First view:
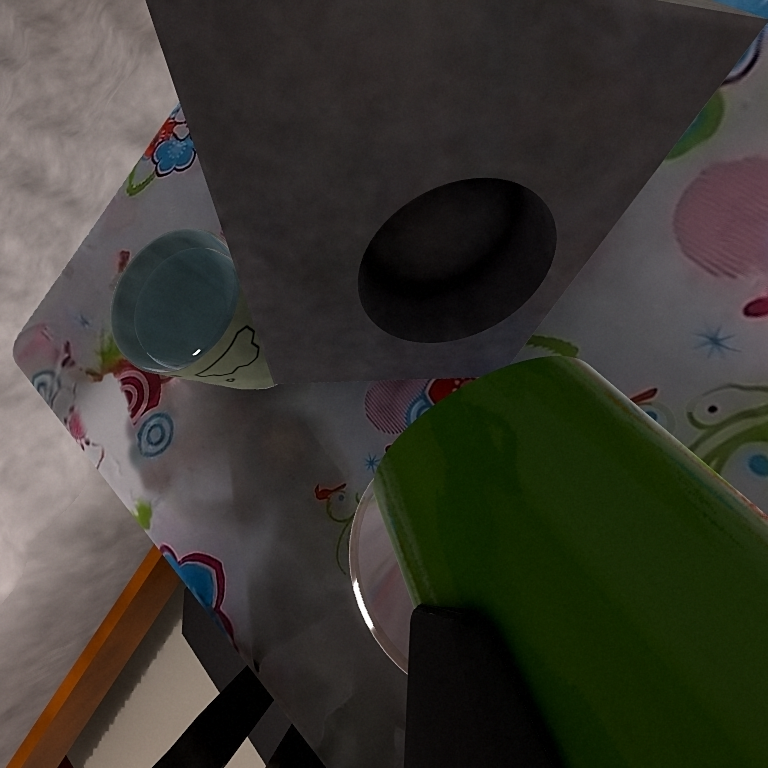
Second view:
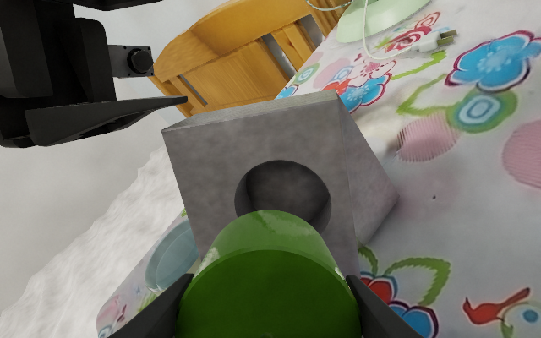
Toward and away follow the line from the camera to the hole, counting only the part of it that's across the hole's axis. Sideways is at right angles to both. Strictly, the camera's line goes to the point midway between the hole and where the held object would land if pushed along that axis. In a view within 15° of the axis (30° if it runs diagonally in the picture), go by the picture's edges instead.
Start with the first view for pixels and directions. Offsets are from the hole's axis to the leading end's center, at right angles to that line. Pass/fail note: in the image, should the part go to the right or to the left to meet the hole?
To the right
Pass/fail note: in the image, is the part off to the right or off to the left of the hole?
Off to the left
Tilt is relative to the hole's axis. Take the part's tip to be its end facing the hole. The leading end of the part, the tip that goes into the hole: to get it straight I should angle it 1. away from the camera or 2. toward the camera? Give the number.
2
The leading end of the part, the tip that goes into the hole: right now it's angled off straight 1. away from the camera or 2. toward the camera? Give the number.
1
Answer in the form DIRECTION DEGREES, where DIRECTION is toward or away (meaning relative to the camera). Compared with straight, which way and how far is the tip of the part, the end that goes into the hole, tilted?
away 6.6
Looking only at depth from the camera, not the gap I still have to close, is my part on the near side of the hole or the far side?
It's on the far side.
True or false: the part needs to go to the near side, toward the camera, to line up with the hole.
True
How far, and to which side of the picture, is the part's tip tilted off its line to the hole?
17.0° to the left
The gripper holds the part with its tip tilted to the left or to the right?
The tip is tilted to the left.
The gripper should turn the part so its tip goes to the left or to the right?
So the tip goes to the right.
